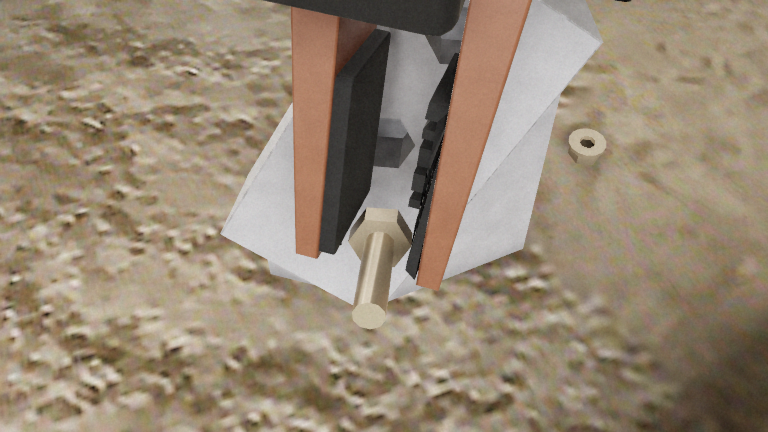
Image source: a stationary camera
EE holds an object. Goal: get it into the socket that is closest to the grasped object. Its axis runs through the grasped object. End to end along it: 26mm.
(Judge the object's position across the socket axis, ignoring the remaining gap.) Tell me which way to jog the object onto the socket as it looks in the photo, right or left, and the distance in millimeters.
Left, 2.9 millimeters

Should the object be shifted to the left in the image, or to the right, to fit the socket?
It should be shifted to the left.

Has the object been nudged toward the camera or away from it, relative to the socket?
Away from it

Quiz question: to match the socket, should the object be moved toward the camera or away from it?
Toward it

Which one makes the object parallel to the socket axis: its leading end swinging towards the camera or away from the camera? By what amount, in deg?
0 degrees
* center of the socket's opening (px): x=383, y=143
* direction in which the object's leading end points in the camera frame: [0.08, -0.54, 0.84]
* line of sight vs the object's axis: 34 degrees
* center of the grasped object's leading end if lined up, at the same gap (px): x=369, y=216
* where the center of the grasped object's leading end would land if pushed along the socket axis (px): x=394, y=155
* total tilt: 0 degrees
